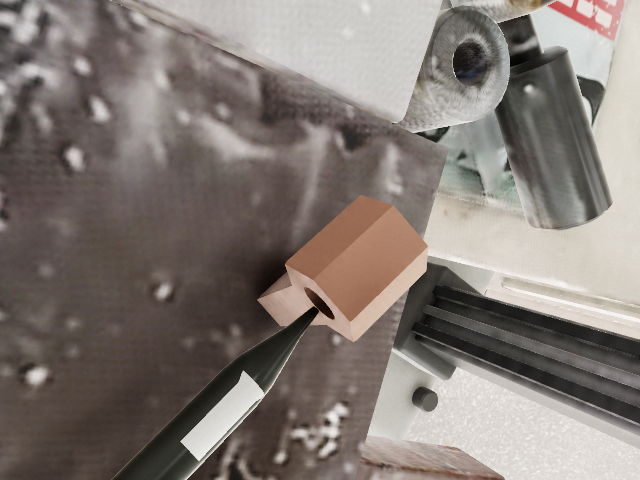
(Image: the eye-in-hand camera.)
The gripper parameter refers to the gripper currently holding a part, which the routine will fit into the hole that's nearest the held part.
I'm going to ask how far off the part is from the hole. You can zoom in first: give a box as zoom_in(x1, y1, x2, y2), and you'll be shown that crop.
zoom_in(230, 270, 390, 430)
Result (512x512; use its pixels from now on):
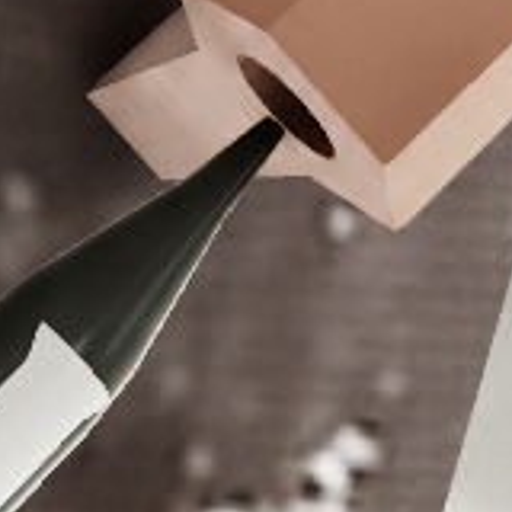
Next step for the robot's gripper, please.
Swing the part's tail end 2° toward the top of the picture and 5° to the far side, pivoting on its leading end. Move the part 1.9 mm to the near side. Then guide it straight in.
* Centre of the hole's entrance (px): (285, 106)
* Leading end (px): (275, 125)
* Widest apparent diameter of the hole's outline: 142 px
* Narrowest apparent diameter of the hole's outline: 31 px
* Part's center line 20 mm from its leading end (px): (29, 376)
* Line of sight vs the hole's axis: 77°
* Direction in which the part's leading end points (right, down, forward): [0.67, -0.64, 0.37]
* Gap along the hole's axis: 0.8 mm
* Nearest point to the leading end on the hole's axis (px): (276, 115)
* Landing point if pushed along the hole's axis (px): (284, 116)
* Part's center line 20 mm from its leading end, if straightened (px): (18, 368)
